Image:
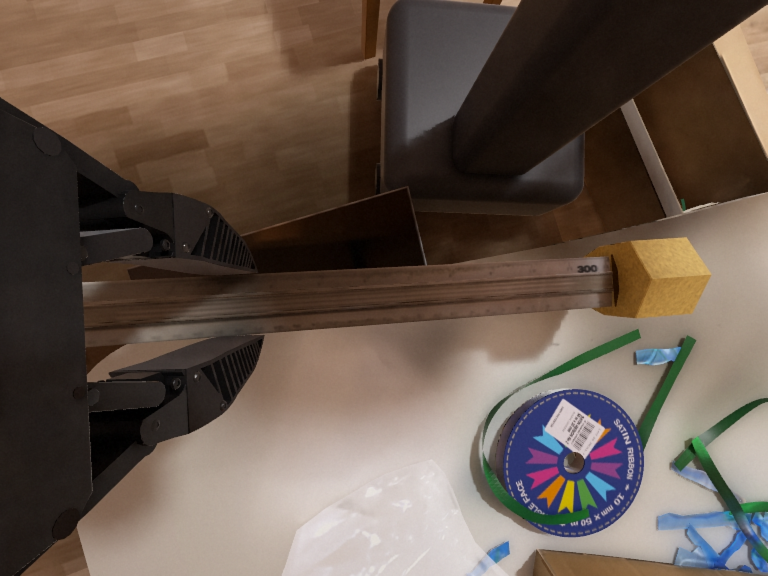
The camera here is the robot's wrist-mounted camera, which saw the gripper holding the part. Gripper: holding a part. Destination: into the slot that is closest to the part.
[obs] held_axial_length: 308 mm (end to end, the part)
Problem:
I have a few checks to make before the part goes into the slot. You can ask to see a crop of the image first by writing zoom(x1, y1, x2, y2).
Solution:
zoom(430, 220, 660, 450)
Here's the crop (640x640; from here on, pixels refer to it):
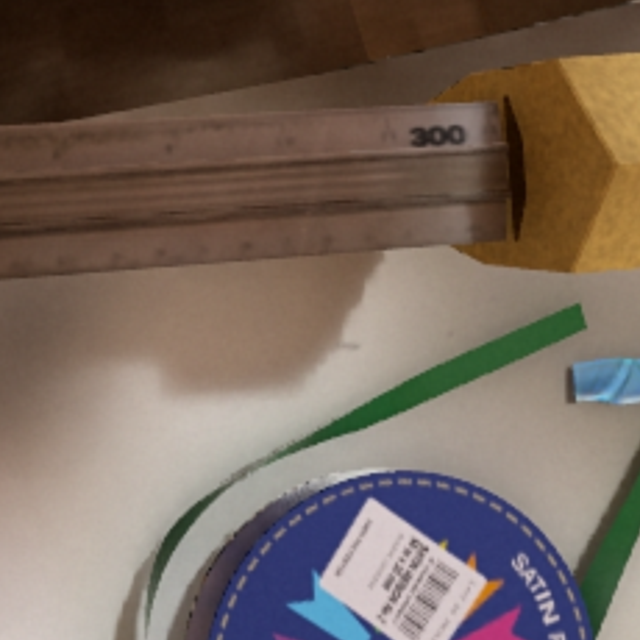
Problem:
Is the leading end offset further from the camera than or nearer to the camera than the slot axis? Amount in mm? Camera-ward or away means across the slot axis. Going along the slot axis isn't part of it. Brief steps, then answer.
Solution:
Leading end at (504, 170), slot at (516, 168)
Gap along the axis ≈ 3.3 mm
Pushed straight in, it lands at (518, 169)
Its miss has a component of 1.3 px nearer to the camera
Scale that way ≈ 3.3 px/mm
Offset = 1.3 / 3.3 = 0.4 mm
Answer: Nearer, 0.4 mm
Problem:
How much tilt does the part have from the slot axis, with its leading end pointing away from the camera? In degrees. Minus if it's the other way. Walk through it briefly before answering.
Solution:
Leading end at (504, 170)
50 mm back along its center line: (303, 183)
If it were straight, that would be at (292, 186)
The difference has a component of 10.7 px nearer to the camera
At about 2.37 px/mm, that's 10.7 / 2.37 = 4.5 mm
Its back end leans asin(4.5 / 50) = 5° that way, so its leading end points further from the camera
Answer: 5
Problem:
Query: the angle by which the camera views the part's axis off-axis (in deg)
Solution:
47°
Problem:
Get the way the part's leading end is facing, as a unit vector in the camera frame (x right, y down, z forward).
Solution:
[0.98, -0.06, 0.17]
